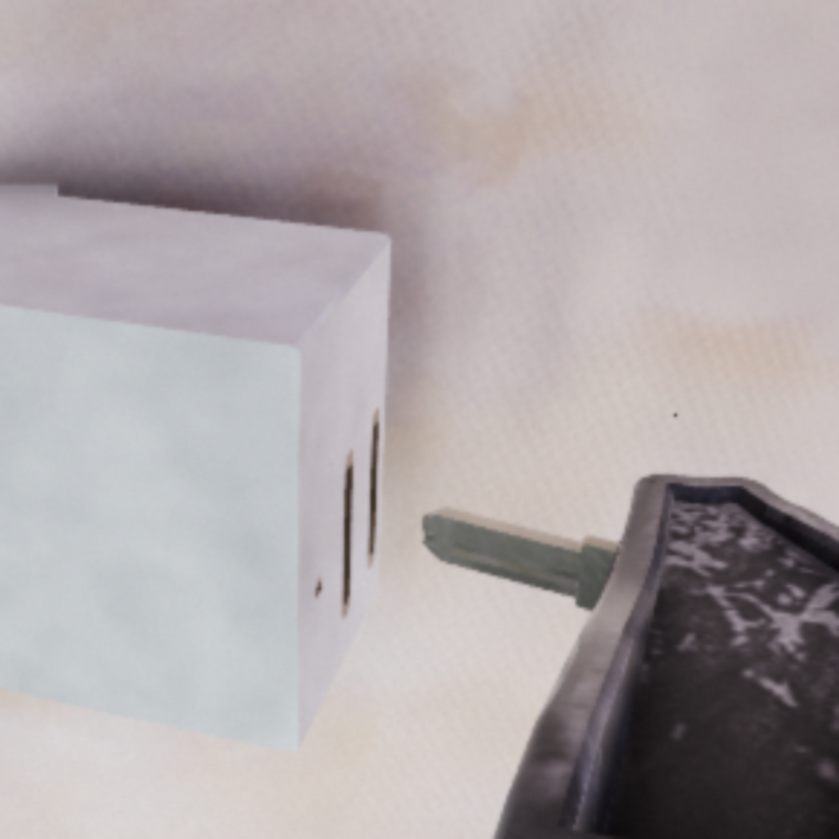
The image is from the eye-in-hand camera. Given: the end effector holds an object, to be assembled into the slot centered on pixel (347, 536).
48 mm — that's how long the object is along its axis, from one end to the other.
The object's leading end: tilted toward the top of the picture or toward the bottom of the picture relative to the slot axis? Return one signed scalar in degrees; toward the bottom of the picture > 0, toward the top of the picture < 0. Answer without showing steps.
-6
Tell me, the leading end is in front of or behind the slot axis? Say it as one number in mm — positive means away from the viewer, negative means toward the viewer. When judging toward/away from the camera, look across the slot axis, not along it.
-8
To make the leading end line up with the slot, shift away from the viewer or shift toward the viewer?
away
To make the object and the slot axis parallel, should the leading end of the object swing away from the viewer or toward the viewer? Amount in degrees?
12° toward
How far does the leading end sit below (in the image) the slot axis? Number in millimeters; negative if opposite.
-2
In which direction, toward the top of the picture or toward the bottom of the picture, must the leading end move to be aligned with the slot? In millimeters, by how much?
2 mm down
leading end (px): [424, 528]
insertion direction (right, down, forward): [-0.98, -0.12, 0.18]
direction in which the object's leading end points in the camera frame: [-0.90, -0.18, 0.39]
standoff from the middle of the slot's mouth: 10 mm
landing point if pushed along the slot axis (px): [334, 514]
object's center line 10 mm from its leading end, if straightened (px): [515, 542]
